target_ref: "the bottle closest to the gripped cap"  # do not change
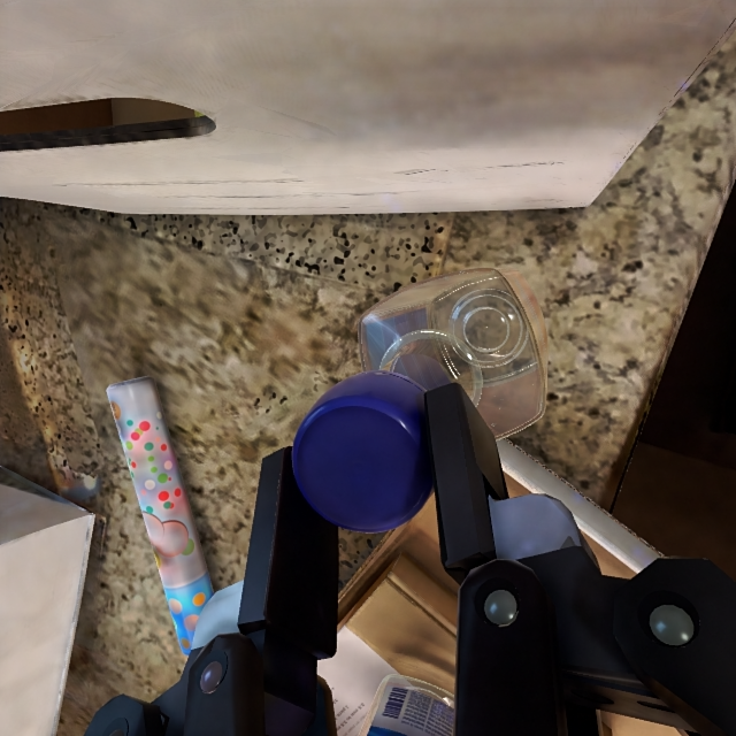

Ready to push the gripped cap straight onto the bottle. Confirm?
No. Tilt the gripped cap's rear end 5° left and 2° up in the image, pivoting on its leading end. Move the gripped cap 2 mm right and 4 mm up in the image. Then slide it straight on.
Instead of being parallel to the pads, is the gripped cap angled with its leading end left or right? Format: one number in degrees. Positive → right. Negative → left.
0
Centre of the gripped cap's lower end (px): (382,431)
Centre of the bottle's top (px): (413,395)
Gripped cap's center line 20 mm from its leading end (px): (360,465)
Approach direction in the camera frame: [0.32, -0.17, 0.93]
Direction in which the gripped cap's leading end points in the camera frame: [0.24, -0.22, 0.95]
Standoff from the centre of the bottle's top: 23 mm
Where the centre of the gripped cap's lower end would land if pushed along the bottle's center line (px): (407,407)
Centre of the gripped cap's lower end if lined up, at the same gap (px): (389,417)
